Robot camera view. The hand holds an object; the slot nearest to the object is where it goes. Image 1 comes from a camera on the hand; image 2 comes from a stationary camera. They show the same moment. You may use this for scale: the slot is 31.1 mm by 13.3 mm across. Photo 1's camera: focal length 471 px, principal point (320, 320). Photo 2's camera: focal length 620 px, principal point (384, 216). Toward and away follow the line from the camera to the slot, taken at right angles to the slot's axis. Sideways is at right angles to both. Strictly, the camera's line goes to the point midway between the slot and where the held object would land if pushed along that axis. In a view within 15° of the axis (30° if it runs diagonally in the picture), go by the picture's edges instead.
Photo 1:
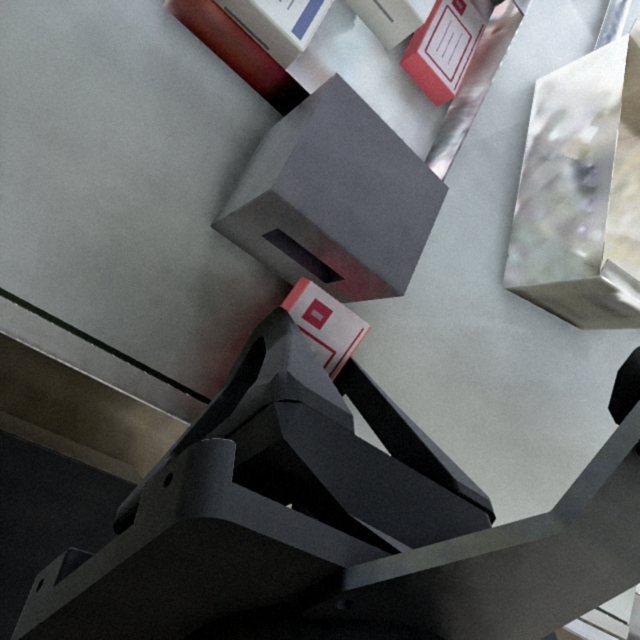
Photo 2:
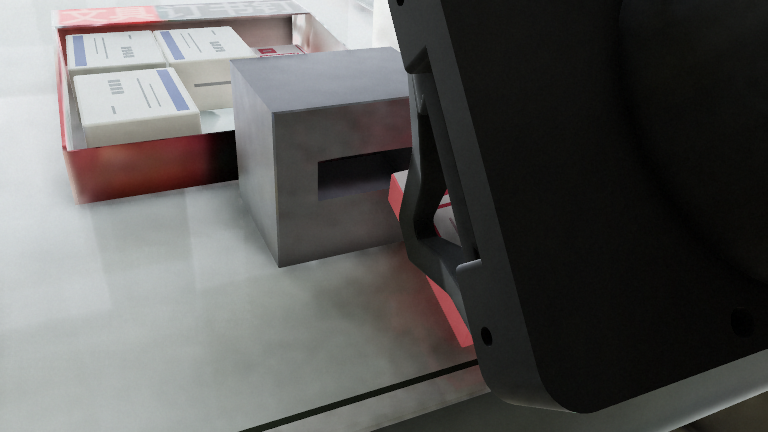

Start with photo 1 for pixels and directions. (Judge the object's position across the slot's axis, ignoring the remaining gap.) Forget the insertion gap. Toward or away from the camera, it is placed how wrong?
Too far away from the camera
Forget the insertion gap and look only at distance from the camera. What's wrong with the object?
Too far from the camera.
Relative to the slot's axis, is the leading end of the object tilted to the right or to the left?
Right
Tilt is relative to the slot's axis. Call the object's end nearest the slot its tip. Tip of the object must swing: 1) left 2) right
1
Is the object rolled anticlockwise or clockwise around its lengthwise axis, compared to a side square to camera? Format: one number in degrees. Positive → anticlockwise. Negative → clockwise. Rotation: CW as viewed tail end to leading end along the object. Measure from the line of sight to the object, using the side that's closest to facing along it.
-20
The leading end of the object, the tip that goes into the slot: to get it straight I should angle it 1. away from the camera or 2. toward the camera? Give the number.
1
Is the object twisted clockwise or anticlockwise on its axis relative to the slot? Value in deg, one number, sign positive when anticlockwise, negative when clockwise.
+7
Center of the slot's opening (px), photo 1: (303, 257)
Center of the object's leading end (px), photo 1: (336, 301)
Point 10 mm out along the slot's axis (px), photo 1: (291, 281)
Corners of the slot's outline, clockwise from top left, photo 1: (260, 235), (278, 227), (345, 279), (325, 283)
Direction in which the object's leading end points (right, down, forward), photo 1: [0.58, -0.81, 0.00]
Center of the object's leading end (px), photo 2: (434, 175)
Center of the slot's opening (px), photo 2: (366, 173)
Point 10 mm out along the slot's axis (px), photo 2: (380, 188)
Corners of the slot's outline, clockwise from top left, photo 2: (317, 160), (413, 146), (410, 184), (317, 201)
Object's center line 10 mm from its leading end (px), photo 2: (447, 199)
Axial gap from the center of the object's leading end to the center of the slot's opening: 5.2 mm
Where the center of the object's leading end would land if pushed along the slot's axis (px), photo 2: (426, 168)
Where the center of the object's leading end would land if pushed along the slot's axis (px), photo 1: (342, 289)
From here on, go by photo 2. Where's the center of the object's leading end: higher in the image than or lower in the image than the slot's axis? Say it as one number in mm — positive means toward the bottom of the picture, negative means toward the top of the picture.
-13.9
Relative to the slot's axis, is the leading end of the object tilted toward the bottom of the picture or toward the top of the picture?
Up
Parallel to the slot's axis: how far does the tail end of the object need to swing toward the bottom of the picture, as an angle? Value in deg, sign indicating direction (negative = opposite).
-14
